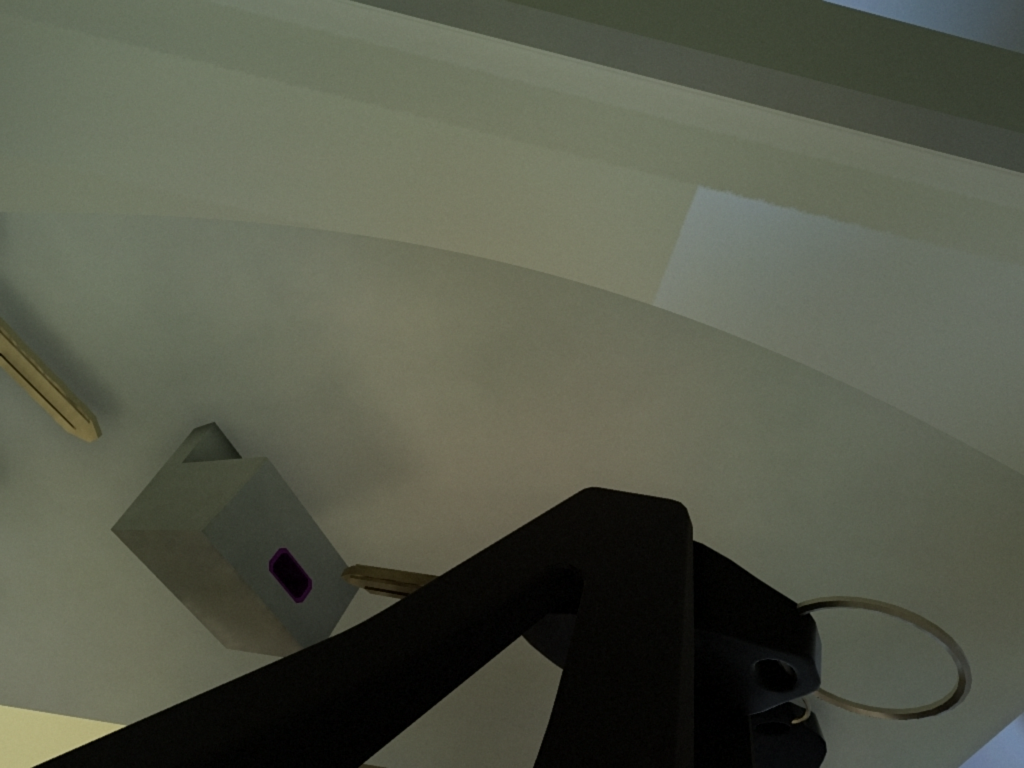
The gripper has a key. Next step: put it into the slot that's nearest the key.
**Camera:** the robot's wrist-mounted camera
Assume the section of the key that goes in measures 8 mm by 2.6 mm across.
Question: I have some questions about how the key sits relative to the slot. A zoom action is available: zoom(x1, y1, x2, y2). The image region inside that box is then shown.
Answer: zoom(240, 440, 450, 650)
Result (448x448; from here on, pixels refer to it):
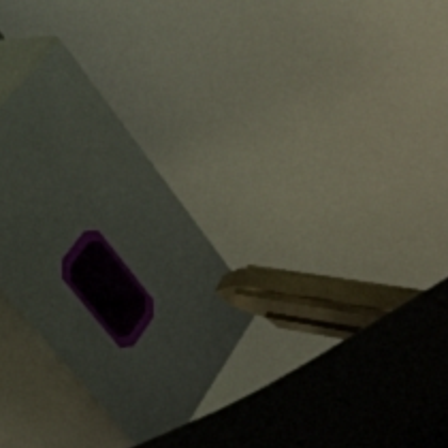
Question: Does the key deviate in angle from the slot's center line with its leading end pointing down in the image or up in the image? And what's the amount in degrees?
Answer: up, 4 degrees
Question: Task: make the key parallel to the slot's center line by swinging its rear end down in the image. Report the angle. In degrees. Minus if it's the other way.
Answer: -4
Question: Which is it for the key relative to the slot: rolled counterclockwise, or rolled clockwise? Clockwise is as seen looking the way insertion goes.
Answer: counterclockwise
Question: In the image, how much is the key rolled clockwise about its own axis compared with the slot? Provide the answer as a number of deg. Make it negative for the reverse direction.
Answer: -13
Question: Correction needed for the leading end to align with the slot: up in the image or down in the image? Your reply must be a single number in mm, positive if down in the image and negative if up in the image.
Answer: 0.4
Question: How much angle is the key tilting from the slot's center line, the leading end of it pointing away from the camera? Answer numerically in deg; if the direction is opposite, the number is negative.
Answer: 1
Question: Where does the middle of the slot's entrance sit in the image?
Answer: [109, 289]
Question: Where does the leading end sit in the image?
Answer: [228, 290]
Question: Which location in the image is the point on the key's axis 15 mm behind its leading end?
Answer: [362, 312]
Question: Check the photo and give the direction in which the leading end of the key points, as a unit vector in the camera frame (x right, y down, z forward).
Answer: [-0.85, 0.05, 0.52]
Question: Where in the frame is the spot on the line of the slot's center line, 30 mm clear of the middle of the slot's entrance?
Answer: [371, 304]
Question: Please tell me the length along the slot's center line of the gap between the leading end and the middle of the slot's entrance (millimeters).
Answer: 14.4 mm
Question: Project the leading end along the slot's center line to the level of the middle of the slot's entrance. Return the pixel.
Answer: [111, 284]
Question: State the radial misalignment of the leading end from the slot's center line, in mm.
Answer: 0.5 mm
